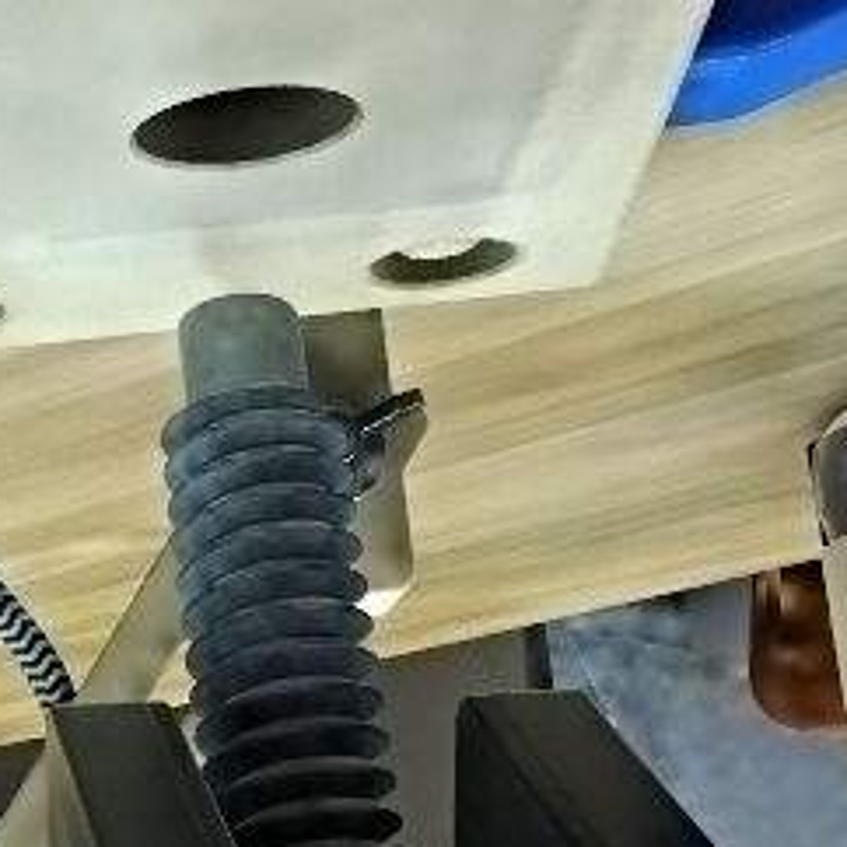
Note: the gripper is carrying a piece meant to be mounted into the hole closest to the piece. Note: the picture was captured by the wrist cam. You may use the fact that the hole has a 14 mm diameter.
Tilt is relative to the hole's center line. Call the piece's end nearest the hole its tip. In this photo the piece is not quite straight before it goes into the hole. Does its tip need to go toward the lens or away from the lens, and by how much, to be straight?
Toward the lens, 10°

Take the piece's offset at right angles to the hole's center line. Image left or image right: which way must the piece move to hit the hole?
Image right

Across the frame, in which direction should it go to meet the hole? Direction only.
right

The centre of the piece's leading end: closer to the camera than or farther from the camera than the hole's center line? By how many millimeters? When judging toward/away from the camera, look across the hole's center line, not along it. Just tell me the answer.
3.3 mm closer

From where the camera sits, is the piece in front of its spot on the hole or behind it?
in front

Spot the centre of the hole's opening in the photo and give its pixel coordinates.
[245, 129]

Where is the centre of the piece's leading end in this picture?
[236, 317]

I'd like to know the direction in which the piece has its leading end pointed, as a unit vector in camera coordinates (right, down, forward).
[-0.03, -0.90, 0.43]

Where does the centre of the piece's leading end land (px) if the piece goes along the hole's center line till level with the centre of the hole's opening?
[213, 114]

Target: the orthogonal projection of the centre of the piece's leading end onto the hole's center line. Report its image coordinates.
[269, 328]

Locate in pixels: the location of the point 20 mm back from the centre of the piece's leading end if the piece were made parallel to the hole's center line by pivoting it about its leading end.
[272, 634]
